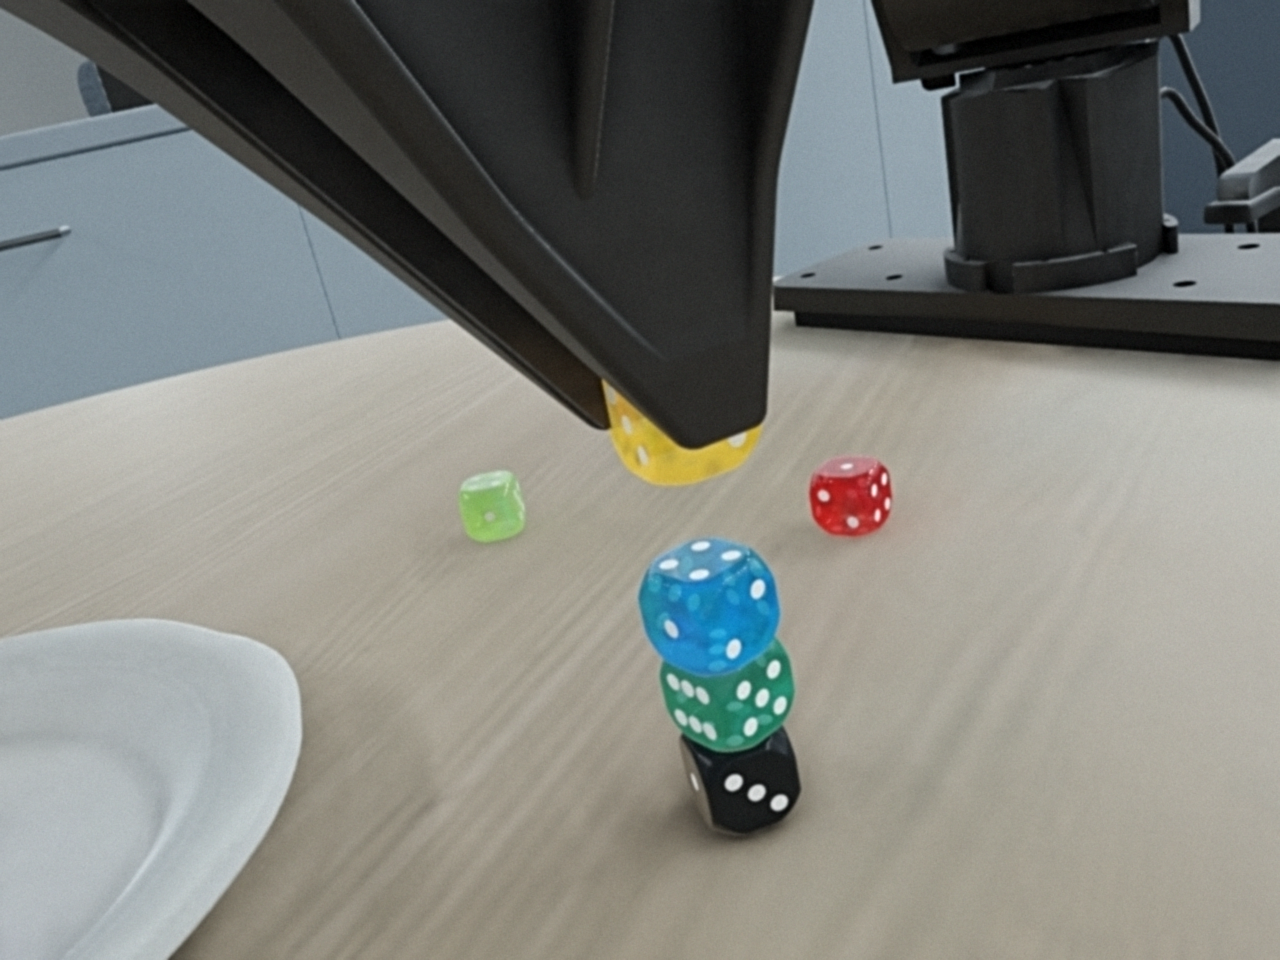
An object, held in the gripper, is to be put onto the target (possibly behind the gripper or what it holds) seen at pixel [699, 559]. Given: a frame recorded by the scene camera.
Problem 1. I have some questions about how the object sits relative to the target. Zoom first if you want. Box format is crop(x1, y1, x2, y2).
crop(540, 380, 880, 720)
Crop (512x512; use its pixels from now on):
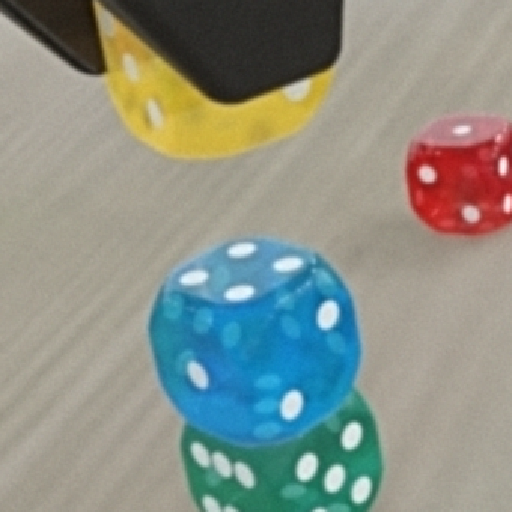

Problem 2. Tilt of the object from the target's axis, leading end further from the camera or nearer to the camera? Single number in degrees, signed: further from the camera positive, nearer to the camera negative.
0

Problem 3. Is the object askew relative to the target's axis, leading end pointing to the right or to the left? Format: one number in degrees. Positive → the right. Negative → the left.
-1

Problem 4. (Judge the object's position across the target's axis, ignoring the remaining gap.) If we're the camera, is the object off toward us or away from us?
toward us

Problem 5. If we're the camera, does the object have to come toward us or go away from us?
away from us

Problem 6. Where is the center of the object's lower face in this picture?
[226, 125]

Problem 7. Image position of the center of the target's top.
[240, 270]

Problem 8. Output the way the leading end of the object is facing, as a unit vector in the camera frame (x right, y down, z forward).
[0.18, 0.91, 0.36]

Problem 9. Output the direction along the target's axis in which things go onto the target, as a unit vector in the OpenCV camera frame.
[0.20, 0.91, 0.36]

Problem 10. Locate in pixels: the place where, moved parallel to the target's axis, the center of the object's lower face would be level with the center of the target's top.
[266, 325]
